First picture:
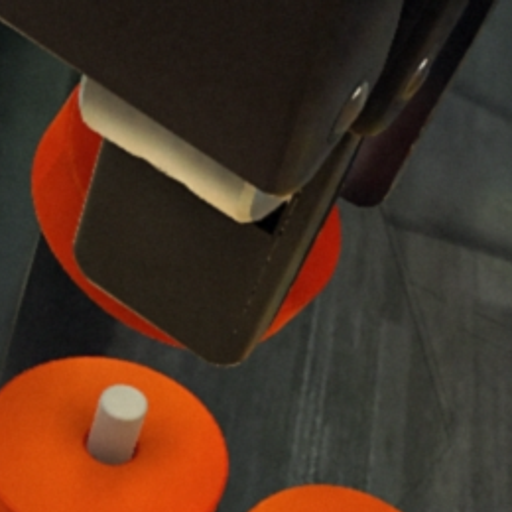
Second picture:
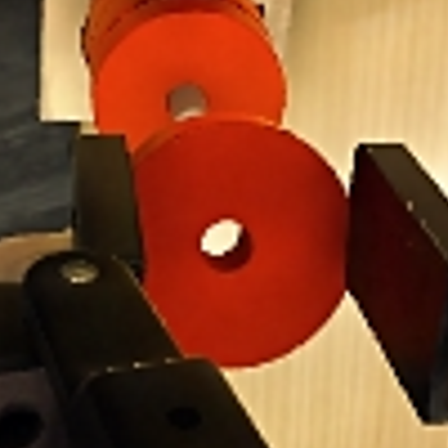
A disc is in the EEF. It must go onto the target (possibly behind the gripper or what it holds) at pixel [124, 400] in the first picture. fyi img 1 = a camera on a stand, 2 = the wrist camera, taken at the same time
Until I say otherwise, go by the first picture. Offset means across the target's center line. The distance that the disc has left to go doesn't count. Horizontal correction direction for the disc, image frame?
right
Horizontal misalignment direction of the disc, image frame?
left
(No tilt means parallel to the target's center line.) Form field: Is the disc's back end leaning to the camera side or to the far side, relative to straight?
The back end leans 7.6° to the camera side.
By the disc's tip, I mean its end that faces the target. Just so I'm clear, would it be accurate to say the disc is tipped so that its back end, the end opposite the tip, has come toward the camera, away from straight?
Yes
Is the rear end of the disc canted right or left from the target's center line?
Right
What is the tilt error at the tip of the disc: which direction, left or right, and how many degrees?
Left, 16.2°
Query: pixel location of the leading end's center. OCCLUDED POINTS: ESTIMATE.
(175, 223)
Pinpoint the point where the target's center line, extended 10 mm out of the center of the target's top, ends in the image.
(139, 355)
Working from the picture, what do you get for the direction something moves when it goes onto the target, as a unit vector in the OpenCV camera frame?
[-0.39, 0.65, 0.65]
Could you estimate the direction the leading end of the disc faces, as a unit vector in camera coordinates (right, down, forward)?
[-0.63, 0.45, 0.64]
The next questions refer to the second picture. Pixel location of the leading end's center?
(220, 230)
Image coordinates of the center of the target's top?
(193, 126)
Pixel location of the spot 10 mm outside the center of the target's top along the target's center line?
(199, 152)
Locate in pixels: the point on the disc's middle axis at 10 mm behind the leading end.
(232, 247)
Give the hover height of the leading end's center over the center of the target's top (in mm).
34.9
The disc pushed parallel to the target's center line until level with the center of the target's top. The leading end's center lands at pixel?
(194, 129)
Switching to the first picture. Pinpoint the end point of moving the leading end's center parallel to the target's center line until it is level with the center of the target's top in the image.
(120, 399)
